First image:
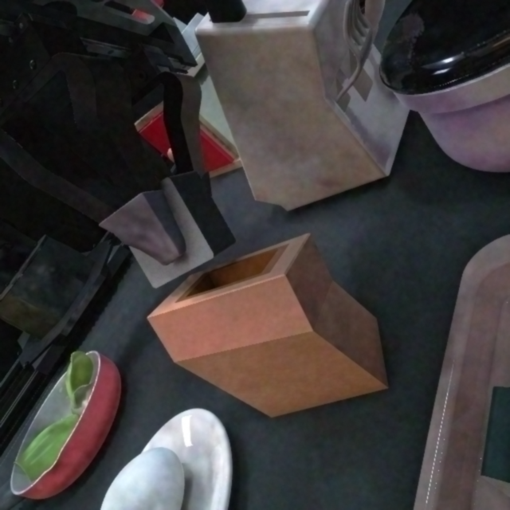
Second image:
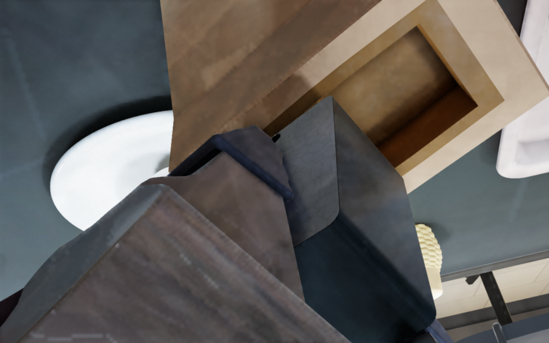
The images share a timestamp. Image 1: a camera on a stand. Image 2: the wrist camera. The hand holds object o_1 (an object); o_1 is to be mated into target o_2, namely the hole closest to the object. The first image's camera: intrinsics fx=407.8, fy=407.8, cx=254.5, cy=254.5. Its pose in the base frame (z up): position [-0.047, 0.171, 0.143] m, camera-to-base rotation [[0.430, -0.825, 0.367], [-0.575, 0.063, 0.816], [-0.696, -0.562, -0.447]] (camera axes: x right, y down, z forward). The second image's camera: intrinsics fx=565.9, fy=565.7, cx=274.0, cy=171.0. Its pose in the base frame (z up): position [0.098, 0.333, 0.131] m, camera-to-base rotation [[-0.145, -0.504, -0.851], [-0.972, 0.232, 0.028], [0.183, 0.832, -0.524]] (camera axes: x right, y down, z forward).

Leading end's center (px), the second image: (289, 188)
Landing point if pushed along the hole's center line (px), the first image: (203, 279)

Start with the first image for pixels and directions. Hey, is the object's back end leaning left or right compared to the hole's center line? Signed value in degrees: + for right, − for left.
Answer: -1
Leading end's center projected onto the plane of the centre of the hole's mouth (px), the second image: (285, 168)
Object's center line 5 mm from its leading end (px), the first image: (190, 256)
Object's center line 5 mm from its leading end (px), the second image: (288, 203)

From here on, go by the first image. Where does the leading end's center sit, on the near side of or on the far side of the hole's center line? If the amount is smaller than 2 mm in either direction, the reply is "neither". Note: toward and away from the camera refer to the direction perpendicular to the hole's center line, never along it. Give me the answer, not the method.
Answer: Far side

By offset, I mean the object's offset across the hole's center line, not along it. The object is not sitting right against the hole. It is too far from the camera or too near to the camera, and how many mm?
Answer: Too far from the camera, by 14 mm.
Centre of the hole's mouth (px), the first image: (232, 273)
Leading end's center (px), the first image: (195, 265)
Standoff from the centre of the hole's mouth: 7 mm

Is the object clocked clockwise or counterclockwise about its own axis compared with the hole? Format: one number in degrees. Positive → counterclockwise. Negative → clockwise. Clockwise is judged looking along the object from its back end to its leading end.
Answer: 1
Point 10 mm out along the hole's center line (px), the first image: (220, 252)
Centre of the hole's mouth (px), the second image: (368, 128)
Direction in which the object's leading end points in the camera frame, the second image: [0.06, -0.52, 0.85]

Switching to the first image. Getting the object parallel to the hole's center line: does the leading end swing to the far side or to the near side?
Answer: Far side

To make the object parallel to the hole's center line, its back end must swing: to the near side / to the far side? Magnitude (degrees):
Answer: Near side, 9 degrees
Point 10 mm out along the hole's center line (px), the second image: (381, 154)
